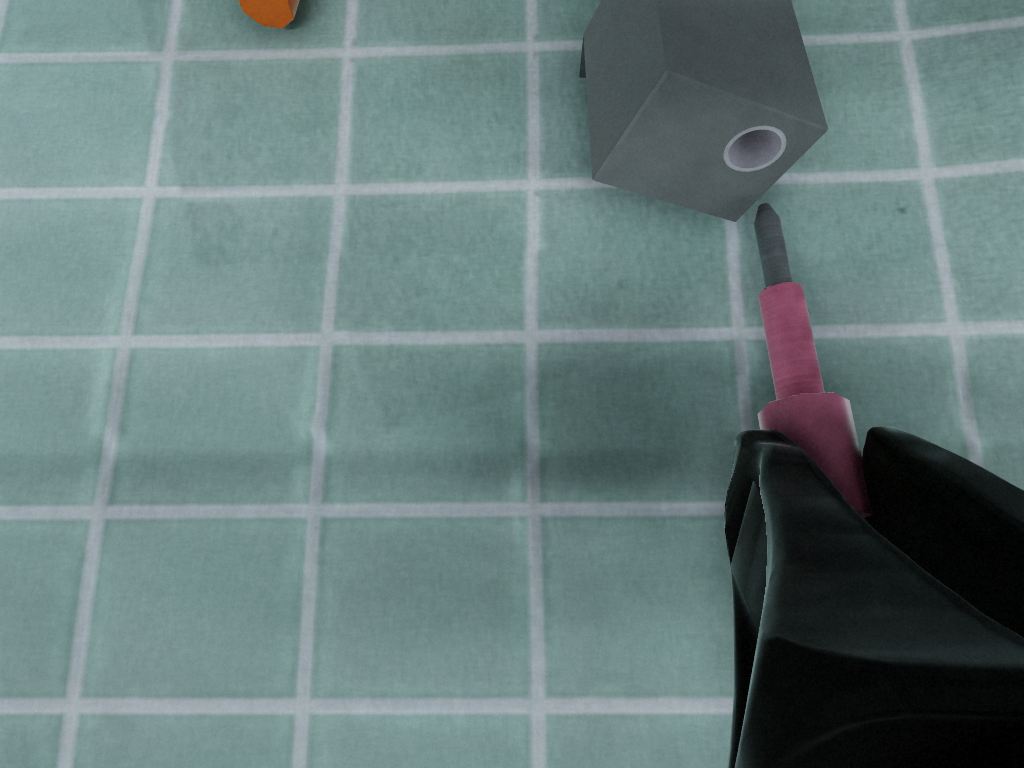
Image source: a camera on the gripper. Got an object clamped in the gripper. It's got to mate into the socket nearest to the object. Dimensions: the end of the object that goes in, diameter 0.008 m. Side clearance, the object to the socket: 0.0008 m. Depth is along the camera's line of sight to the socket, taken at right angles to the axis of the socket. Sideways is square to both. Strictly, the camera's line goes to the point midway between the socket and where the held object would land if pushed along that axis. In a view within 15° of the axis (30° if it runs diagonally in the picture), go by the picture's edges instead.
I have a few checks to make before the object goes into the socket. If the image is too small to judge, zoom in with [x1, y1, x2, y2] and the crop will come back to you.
[620, 40, 920, 340]
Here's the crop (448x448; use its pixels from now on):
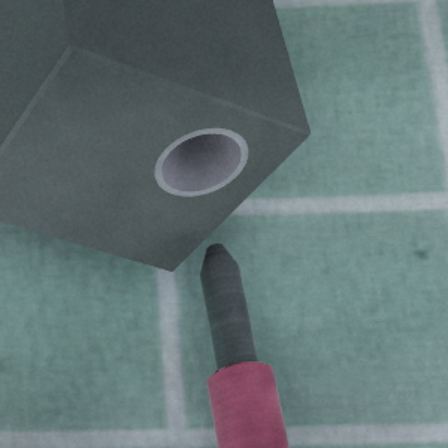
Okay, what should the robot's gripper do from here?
Tilt the object's back end 7 degrees nearer to the camera, pivoting on its leading end. Move the object 10.0 mm nearer to the camera. Then push it straight in.
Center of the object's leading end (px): [214, 246]
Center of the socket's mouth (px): [200, 163]
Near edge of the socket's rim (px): [195, 136]
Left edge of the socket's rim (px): [161, 175]
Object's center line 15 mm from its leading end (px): [233, 345]
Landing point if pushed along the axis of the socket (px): [208, 215]
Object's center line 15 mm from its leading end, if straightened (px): [233, 338]
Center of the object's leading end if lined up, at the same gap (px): [207, 195]
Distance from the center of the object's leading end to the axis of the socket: 10.0 mm
